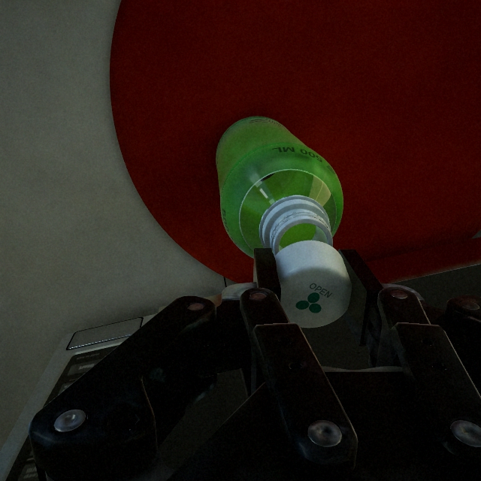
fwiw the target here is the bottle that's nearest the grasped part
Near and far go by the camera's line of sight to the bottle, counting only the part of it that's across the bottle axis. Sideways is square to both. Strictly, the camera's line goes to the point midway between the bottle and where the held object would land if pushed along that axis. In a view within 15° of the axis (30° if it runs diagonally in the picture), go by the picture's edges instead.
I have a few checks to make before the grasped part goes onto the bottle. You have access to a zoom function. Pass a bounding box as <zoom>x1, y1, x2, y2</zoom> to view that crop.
<zoom>220, 170, 370, 320</zoom>
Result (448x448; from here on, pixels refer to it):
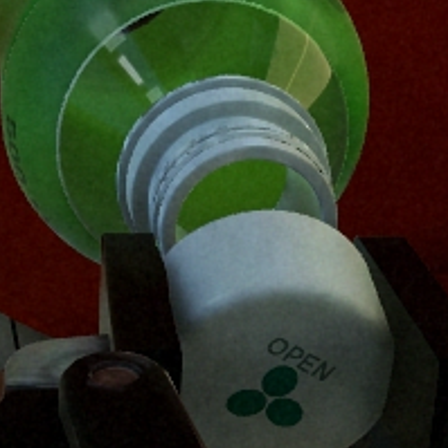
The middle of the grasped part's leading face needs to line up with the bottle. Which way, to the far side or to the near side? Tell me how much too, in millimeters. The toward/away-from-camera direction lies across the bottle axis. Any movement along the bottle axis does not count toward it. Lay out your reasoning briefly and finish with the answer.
Leading end at (256, 300), bottle at (249, 230)
Gap along the axis ≈ 10.9 mm
Pushed straight on, it lands at (240, 267)
Its miss has a component of 29.4 px to the far side
Scale that way ≈ 6.45 px/mm
Offset = 29.4 / 6.45 = 4.6 mm
Final answer: Near side, 4.6 mm
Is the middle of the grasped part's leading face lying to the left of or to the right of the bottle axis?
Left
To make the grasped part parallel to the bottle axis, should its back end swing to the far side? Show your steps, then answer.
If it were straight, the grasped part would be seen about 29° from end-on
It's seen about 37° from end-on
Its back end leans 37 - 29 = 8° to the far side, so its leading end points to the near side
Final answer: No
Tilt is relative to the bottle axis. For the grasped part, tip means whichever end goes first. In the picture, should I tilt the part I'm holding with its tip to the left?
Yes
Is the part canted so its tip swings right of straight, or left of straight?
Right
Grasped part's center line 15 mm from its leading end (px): (273, 373)
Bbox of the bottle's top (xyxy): [162, 146, 338, 309]
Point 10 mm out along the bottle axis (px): (265, 259)
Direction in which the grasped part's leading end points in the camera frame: [-0.01, -0.53, 0.85]
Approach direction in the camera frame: [-0.07, -0.37, 0.93]
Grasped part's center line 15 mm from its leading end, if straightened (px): (282, 354)
